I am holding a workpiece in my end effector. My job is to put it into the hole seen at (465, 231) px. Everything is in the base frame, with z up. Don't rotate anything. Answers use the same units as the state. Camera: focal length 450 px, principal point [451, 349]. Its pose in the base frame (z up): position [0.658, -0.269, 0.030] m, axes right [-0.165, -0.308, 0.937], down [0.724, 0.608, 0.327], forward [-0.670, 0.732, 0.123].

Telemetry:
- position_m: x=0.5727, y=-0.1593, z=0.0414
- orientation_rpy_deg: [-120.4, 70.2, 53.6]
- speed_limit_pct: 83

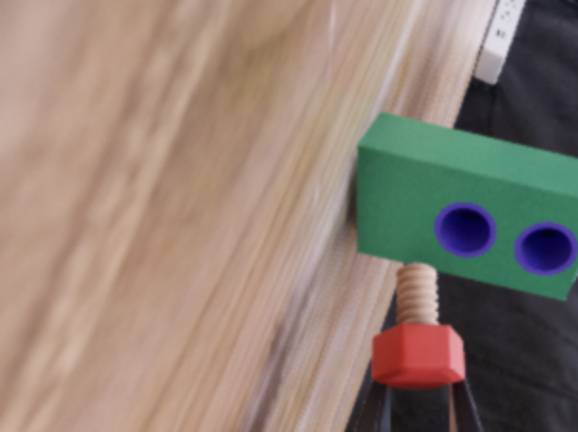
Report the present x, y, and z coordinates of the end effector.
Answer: x=0.5727, y=-0.1593, z=0.0414
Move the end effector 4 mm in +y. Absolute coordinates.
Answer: x=0.5727, y=-0.1553, z=0.0414
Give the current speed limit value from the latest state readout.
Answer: 83%
